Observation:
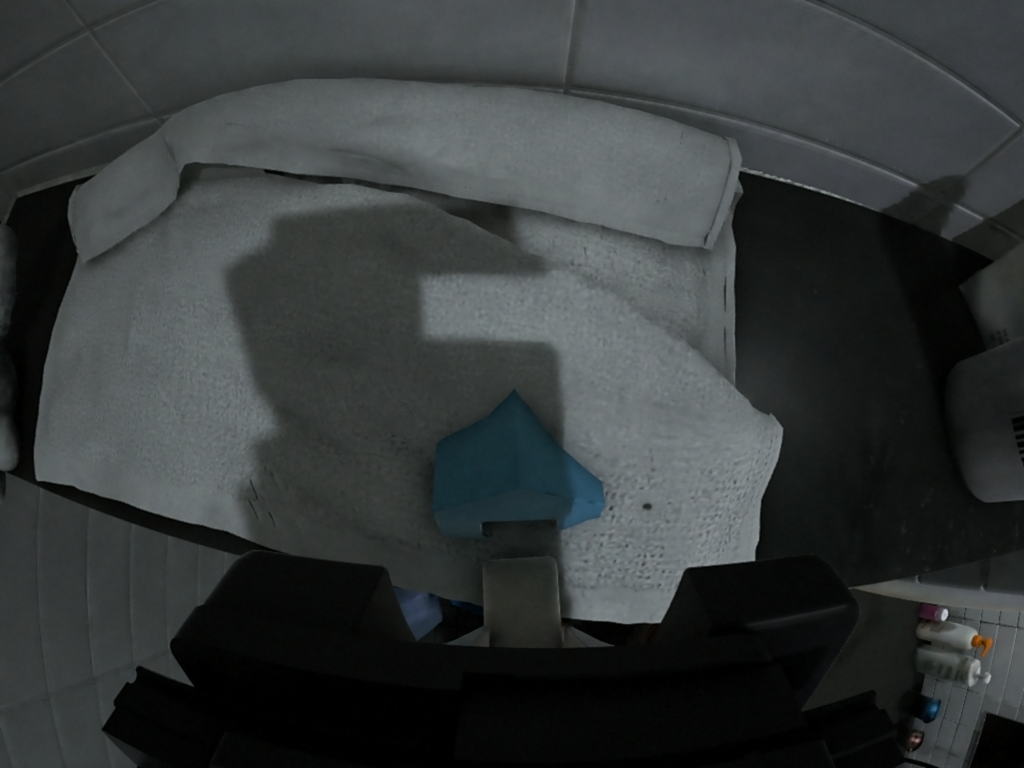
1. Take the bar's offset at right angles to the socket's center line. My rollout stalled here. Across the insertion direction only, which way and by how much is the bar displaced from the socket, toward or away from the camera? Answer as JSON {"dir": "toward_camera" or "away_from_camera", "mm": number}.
{"dir": "away_from_camera", "mm": 3}
